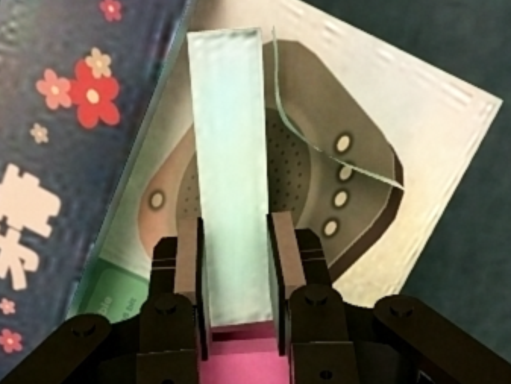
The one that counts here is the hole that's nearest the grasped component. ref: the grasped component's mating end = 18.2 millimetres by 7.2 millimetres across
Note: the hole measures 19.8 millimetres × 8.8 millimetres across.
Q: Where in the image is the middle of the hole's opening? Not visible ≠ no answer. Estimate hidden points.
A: (244, 335)
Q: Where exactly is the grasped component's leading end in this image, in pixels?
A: (241, 320)
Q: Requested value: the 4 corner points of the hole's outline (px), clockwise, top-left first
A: (211, 332), (275, 328), (277, 337), (211, 342)
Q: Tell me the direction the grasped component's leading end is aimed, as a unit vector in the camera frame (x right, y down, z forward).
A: [0.07, 0.93, 0.37]
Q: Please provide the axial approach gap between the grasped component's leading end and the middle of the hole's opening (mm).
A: 6.9 mm
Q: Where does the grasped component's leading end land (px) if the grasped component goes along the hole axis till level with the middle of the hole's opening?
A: (242, 343)
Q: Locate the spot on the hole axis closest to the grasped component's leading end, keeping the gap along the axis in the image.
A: (242, 313)
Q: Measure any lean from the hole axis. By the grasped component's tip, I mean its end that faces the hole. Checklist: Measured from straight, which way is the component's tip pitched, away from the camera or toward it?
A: The tip is pitched 6° away from the camera.
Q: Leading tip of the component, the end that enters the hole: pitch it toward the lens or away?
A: Toward the lens
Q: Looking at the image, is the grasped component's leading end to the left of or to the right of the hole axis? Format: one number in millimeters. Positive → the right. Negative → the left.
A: -0.7
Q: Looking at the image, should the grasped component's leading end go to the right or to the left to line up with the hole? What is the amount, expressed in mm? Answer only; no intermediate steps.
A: right, 0.7 mm
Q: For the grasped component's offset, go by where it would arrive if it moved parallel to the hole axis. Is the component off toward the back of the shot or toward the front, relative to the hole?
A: Toward the front
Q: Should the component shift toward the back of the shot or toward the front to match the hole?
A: Toward the back
